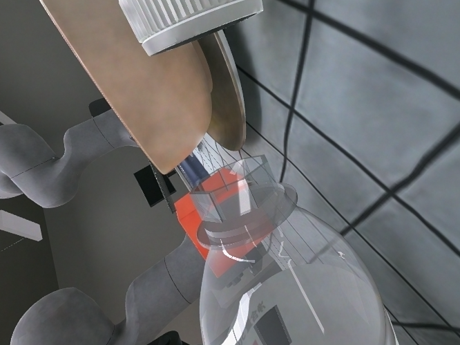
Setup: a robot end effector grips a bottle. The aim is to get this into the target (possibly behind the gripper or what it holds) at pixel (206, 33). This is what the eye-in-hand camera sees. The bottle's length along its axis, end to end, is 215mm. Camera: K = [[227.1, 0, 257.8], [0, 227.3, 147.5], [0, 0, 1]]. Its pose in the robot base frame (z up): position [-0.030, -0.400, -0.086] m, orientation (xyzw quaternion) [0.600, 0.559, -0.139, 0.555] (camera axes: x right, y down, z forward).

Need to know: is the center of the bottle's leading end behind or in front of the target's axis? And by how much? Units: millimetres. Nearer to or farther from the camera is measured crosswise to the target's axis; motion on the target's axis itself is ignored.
Can't tell exactly from this view: somewhere between 11.0 mm in front and 1.0 mm behind. A closer look or another angle would help.

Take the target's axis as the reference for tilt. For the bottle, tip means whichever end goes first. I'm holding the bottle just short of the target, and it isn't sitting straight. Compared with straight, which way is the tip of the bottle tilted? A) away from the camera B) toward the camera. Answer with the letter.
A

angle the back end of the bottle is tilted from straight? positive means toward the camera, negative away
+16°

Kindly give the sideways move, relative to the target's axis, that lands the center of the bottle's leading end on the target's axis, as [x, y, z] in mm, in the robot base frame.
[0.0, -2.0, -10.8]

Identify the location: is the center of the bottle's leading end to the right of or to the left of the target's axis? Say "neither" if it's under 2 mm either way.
left

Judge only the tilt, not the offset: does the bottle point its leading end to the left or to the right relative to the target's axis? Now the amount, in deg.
right, 1°

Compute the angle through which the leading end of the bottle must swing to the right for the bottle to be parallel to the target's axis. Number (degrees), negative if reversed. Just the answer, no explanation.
-1

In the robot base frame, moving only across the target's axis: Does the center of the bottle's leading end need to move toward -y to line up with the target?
yes

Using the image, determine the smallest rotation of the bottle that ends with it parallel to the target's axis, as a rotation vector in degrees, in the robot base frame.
[0, 6, -15]

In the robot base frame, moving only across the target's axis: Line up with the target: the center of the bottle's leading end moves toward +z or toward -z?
-z

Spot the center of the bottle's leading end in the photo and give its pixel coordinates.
(229, 172)

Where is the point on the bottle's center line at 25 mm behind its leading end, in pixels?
(261, 244)

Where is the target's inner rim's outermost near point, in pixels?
(210, 29)

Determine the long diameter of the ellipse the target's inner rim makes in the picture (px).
109 px

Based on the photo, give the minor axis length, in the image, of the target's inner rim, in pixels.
4 px

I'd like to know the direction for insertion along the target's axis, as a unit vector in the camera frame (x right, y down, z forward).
[-0.33, -0.83, -0.45]

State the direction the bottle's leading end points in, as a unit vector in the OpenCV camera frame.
[-0.37, -0.91, -0.19]

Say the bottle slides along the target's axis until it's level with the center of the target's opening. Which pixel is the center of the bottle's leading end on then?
(166, 48)

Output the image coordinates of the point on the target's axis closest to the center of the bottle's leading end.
(255, 151)
